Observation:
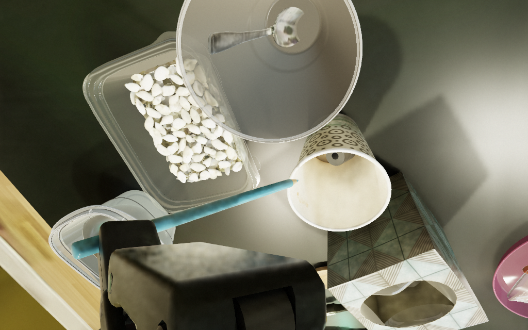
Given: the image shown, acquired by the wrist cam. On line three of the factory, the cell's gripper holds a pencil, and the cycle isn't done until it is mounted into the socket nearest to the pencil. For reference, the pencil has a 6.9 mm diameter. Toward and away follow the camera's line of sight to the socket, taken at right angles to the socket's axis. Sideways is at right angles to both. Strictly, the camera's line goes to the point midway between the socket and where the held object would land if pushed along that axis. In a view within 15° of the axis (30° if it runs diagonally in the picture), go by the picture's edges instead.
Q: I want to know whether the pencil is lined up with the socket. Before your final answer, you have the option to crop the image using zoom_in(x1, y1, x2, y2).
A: zoom_in(290, 110, 390, 210)
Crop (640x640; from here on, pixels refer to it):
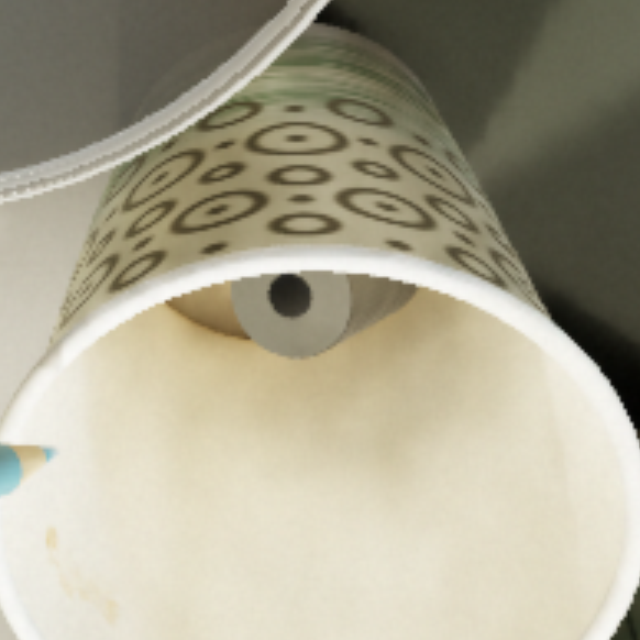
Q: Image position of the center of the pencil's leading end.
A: (55, 451)
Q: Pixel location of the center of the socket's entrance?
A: (289, 295)
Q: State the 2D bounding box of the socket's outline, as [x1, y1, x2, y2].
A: [268, 273, 311, 318]
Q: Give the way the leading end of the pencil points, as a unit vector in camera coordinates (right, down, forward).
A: [0.59, -0.12, 0.80]
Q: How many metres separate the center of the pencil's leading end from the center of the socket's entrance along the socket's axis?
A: 0.078 m
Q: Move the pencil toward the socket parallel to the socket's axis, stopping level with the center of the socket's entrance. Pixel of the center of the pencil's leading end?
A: (300, 324)
